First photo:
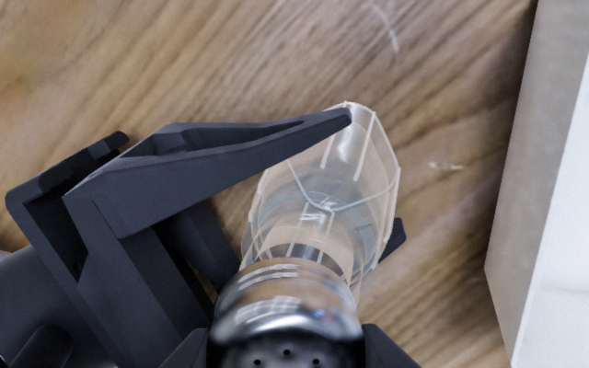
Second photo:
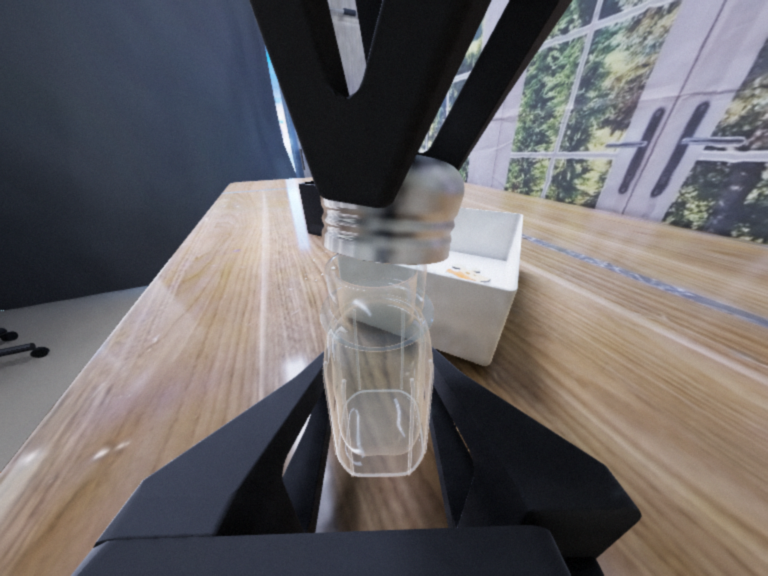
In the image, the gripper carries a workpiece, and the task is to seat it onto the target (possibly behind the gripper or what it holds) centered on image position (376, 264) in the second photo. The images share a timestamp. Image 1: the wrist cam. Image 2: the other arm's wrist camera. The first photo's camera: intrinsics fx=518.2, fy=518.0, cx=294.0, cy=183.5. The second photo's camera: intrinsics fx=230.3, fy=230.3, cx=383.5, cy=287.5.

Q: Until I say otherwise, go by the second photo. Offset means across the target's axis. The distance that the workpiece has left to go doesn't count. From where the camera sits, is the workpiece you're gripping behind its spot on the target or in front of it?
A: In front

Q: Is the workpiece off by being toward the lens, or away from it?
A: Toward the lens, 3.1 mm.

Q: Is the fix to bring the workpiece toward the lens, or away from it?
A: Away from the lens, 3.1 mm.

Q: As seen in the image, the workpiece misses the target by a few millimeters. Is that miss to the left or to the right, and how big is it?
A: To the right, 2.8 mm

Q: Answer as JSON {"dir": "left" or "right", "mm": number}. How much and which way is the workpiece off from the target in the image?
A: {"dir": "right", "mm": 2.8}

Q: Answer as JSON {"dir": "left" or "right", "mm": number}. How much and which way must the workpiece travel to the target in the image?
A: {"dir": "left", "mm": 2.8}

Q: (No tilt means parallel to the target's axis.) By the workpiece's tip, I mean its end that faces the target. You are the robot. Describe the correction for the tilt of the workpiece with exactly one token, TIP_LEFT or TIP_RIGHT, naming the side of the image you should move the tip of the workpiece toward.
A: TIP_RIGHT

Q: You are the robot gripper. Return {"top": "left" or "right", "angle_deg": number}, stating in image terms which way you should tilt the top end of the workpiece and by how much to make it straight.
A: {"top": "left", "angle_deg": 7}

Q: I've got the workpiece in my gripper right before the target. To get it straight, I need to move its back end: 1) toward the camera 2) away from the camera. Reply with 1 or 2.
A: 1

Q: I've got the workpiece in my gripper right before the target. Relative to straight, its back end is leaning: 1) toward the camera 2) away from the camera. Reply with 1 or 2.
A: 2

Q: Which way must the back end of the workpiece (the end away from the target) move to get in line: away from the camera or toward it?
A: Toward it
